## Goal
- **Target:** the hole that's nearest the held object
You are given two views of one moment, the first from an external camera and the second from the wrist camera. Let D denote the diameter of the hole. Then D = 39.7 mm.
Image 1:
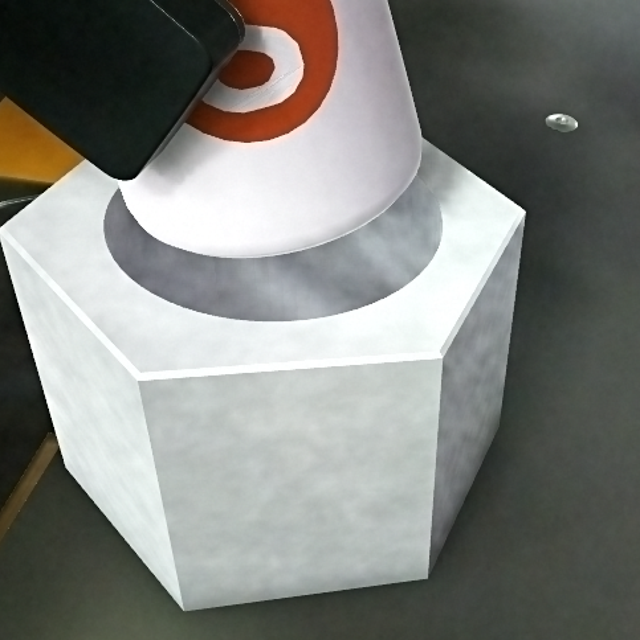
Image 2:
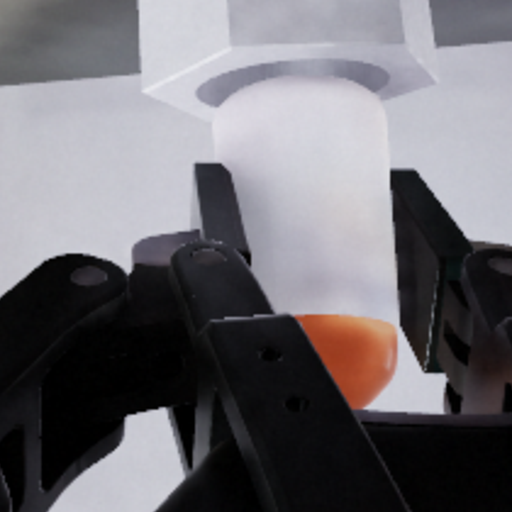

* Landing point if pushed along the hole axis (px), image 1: (284, 213)
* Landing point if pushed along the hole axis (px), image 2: (294, 88)
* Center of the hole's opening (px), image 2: (290, 88)
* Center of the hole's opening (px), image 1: (279, 216)
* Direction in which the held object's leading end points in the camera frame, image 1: [0.06, 0.73, 0.68]
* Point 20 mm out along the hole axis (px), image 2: (299, 183)

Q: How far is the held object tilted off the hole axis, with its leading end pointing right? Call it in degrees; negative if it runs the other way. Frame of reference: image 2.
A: 1

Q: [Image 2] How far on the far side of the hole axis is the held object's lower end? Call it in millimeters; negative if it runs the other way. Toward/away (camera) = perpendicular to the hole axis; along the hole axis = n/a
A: 0.4

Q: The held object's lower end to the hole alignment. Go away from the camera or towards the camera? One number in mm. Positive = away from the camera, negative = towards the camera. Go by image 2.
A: -0.4
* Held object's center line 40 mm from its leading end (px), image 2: (312, 301)
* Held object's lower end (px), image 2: (296, 108)
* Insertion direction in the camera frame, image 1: [-0.14, 0.72, 0.68]
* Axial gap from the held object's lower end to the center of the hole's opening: 4.4 mm

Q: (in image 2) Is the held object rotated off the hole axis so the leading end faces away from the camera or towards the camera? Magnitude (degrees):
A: Away, 12°

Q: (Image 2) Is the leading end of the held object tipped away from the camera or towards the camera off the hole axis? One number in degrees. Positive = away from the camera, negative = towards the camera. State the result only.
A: 12
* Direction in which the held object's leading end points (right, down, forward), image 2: [0.03, -0.89, 0.46]
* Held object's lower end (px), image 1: (282, 183)

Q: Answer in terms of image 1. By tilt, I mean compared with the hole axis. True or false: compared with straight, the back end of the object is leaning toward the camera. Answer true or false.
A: false

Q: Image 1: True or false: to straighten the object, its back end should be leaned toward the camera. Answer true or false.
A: true
